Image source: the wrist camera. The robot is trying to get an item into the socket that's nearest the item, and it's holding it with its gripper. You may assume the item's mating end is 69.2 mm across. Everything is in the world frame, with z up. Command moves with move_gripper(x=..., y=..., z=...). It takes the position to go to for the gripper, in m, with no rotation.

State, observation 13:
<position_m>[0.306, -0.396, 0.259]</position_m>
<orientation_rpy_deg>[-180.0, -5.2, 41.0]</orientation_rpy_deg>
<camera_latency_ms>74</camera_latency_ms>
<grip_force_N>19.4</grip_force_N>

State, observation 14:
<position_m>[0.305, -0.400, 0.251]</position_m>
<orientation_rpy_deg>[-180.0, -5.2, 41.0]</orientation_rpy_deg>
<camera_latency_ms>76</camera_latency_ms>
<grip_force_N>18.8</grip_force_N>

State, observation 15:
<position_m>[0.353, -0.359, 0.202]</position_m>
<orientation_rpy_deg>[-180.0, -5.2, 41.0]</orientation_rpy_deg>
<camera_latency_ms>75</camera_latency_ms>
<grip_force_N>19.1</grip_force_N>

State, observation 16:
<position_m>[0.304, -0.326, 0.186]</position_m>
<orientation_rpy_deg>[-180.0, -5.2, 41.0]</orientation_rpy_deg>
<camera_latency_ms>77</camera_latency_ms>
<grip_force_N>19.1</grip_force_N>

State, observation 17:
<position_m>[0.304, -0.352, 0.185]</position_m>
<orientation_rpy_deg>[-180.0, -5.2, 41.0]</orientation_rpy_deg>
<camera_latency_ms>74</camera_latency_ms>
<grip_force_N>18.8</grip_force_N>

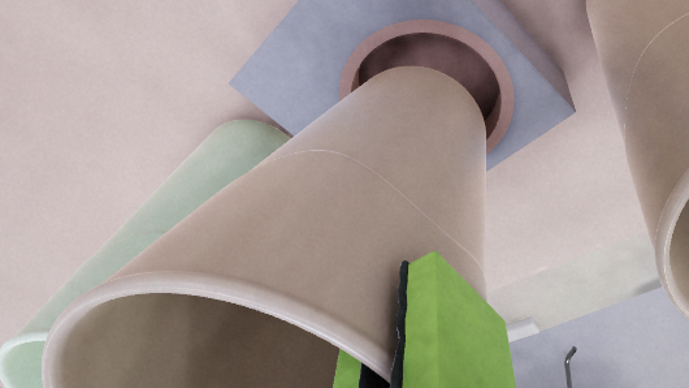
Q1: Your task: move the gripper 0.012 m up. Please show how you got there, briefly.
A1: Now at [0.304, -0.352, 0.185]
Move by [0.000, 0.000, 0.012]
x: 0.304 + 0.000 = 0.304
y: -0.352 + 0.000 = -0.352
z: 0.185 + 0.012 = 0.197
So: move_gripper(x=0.304, y=-0.352, z=0.197)

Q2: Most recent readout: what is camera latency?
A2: 74 ms

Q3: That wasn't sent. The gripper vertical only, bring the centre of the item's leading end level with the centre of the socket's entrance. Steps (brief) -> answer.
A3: Now at [0.304, -0.352, 0.185]
Move by [0.000, 0.000, -0.007]
x: 0.304 + 0.000 = 0.304
y: -0.352 + 0.000 = -0.352
z: 0.185 - 0.007 = 0.178
So: move_gripper(x=0.304, y=-0.352, z=0.178)

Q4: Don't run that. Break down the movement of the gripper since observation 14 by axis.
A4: [-0.001, 0.048, -0.066]
